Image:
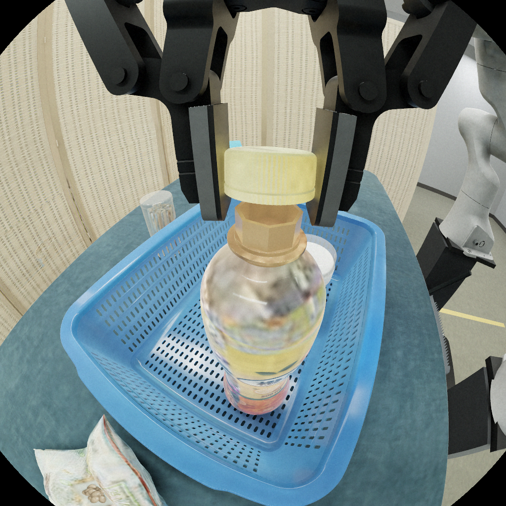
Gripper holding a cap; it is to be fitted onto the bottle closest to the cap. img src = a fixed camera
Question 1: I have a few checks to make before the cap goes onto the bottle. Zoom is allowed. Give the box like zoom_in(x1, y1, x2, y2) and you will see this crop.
zoom_in(180, 130, 320, 270)
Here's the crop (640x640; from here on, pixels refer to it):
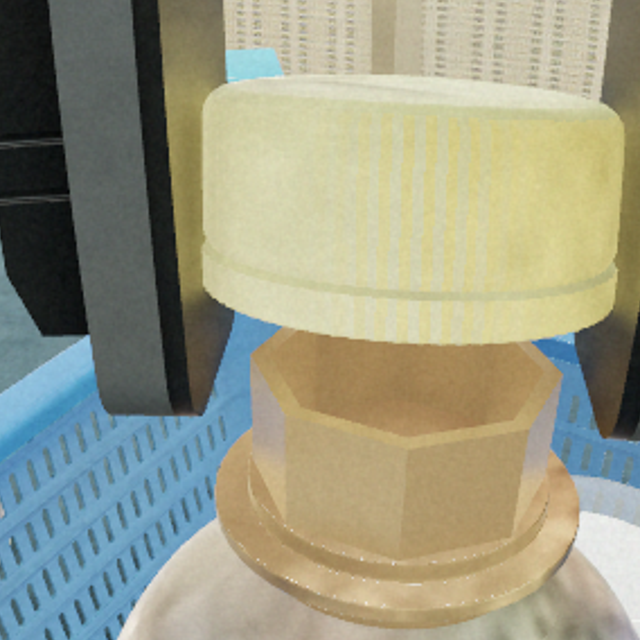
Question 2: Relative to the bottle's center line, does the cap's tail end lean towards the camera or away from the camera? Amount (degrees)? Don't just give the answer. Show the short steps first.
If it were straight, the cap would be seen about 66° from end-on
It's seen about 75° from end-on
Its tail end leans 75 - 66 = 9° away from the camera, so its leading end points towards the camera
Answer: 9° away
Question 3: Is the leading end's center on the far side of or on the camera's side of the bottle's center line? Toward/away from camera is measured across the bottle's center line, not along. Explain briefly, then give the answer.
Leading end at (408, 279), bottle at (406, 362)
Gap along the axis ≈ 8.1 mm
Pushed straight on, it lands at (401, 373)
Its miss has a component of 11.9 px towards the camera
Scale that way ≈ 6.12 px/mm
Offset = 11.9 / 6.12 = 1.9 mm
Answer: Camera's side
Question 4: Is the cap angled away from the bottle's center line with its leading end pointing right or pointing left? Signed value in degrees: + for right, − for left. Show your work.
Leading end at (408, 279)
10 mm back along its center line: (415, 146)
If it were straight, that would be at (417, 151)
The difference has a component of 2.4 px left
At about 14.23 px/mm, that's 2.4 / 14.23 = 0.2 mm
Its tail end leans asin(0.2 / 10) = 1° that way, so its leading end points right
Answer: 1
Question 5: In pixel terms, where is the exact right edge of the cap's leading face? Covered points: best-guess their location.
(611, 295)
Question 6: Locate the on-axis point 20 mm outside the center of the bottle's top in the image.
(423, 118)
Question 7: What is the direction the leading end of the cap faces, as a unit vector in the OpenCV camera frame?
[-0.02, 0.85, 0.52]
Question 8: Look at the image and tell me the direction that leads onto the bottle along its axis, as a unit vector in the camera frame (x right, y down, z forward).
[-0.03, 0.76, 0.65]
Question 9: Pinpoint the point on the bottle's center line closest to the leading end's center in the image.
(413, 269)
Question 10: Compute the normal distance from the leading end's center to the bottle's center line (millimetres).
2.0
